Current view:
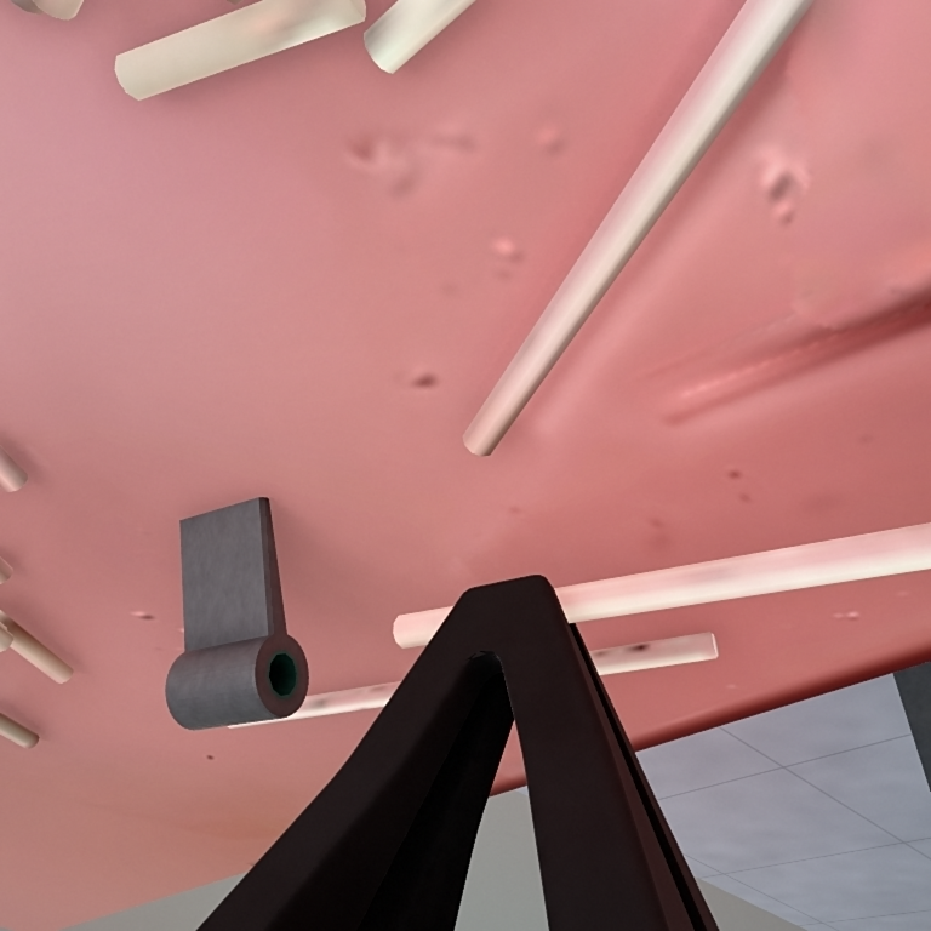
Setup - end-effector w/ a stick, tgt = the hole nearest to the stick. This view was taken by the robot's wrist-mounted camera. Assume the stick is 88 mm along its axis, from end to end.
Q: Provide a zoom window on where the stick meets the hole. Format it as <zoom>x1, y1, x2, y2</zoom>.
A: <zoom>210, 510, 520, 820</zoom>
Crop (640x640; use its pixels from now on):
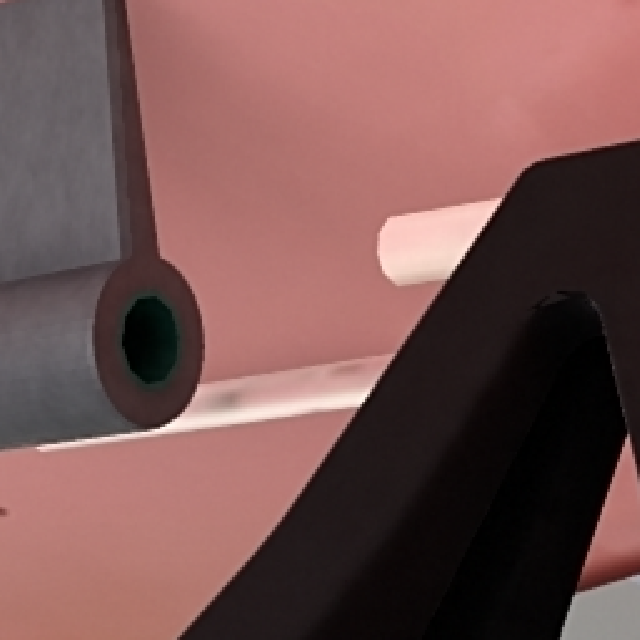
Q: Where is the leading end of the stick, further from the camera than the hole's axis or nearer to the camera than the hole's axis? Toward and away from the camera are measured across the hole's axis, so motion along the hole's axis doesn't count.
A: Further
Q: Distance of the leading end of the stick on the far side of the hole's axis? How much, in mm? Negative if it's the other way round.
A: 2.2
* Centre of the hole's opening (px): (151, 339)
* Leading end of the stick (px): (394, 251)
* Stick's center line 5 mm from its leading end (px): (446, 243)
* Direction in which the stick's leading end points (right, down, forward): [-0.87, 0.23, 0.43]
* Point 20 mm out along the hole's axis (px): (342, 307)
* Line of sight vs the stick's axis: 57°
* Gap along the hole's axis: 24.3 mm
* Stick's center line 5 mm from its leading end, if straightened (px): (446, 242)
